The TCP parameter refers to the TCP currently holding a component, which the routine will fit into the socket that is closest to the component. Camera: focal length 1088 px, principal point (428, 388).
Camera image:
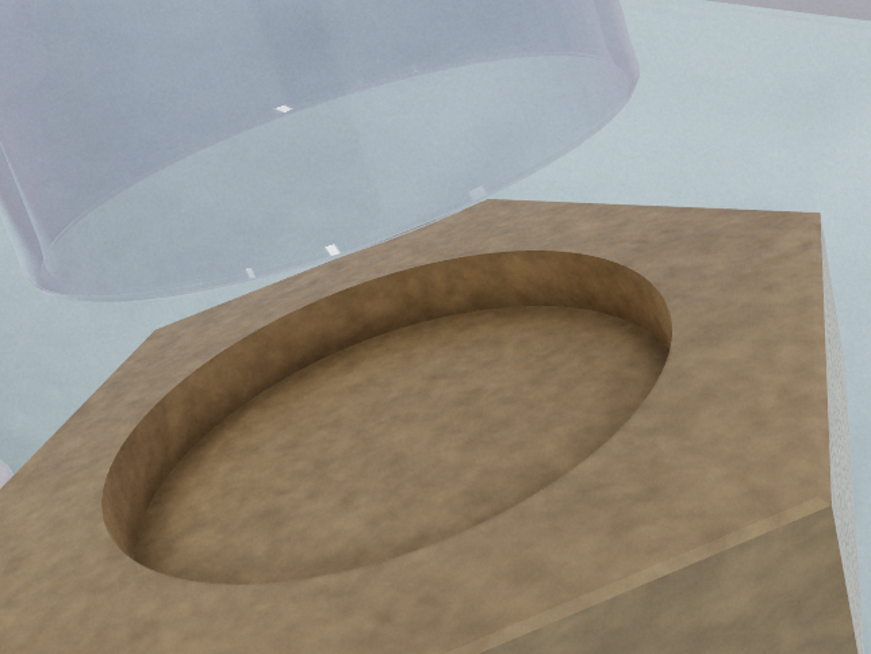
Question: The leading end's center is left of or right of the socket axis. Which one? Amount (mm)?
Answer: Right, 5 mm

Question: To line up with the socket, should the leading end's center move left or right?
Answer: Left

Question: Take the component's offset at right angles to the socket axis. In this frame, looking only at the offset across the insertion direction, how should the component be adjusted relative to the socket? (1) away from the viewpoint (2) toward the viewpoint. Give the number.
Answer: 1

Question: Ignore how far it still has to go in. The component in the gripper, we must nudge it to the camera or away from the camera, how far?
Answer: Away from the camera, 3 mm.

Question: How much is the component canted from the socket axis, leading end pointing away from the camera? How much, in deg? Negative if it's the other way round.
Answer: -1

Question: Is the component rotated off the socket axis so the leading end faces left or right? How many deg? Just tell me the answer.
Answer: Left, 1°
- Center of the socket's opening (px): (378, 386)
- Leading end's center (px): (331, 162)
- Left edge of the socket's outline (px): (102, 491)
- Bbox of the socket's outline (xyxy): [102, 251, 670, 584]
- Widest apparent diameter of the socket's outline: 604 px
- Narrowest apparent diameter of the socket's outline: 269 px
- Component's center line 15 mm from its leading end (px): (291, 48)
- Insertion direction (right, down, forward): [0.31, 0.84, 0.45]
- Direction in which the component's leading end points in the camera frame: [0.29, 0.85, 0.43]
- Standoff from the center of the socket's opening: 34 mm
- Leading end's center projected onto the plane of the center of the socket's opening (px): (412, 381)
